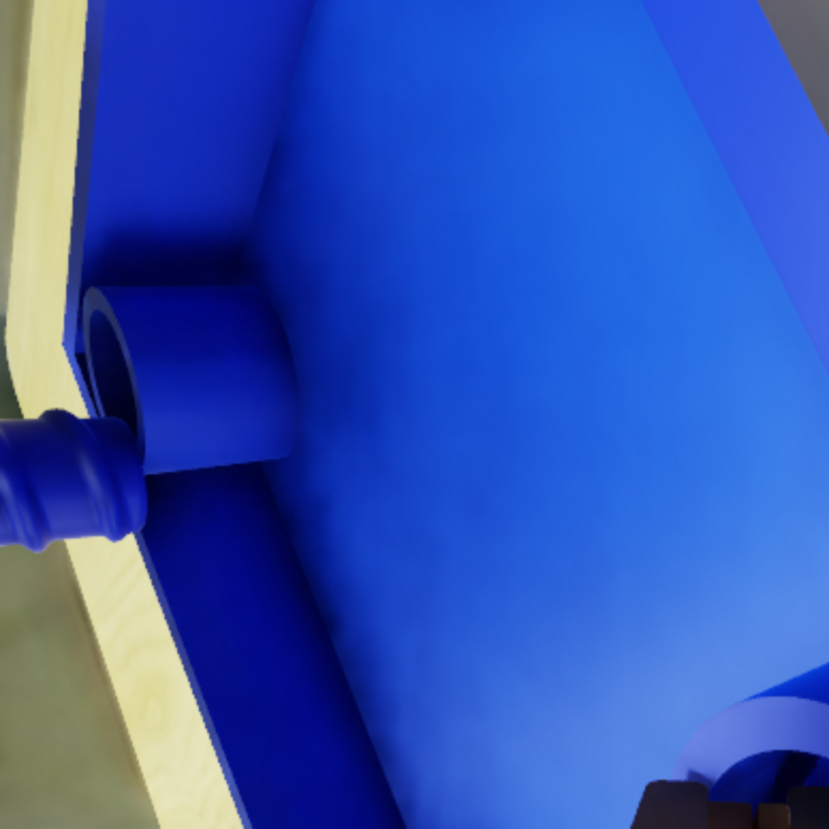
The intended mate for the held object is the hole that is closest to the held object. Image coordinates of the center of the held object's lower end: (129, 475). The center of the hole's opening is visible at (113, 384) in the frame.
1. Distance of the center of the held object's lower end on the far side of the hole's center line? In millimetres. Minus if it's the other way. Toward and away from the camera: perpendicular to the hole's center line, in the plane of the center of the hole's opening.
0.3
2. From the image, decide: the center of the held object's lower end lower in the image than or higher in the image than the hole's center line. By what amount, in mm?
15.7 mm lower
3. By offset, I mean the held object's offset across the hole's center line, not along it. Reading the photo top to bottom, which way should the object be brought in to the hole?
Toward the top
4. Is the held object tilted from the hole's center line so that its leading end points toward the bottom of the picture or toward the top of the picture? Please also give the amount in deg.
4° down
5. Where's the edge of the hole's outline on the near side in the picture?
(130, 379)
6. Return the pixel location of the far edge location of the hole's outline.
(97, 388)
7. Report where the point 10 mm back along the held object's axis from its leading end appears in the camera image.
(62, 480)
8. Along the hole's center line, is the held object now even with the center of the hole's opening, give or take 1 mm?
Yes
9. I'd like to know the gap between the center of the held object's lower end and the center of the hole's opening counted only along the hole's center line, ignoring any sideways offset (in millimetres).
0.8
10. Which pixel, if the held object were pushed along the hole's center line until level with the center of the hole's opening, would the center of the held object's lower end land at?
(134, 475)
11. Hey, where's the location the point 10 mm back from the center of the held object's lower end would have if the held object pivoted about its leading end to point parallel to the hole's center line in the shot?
(62, 484)
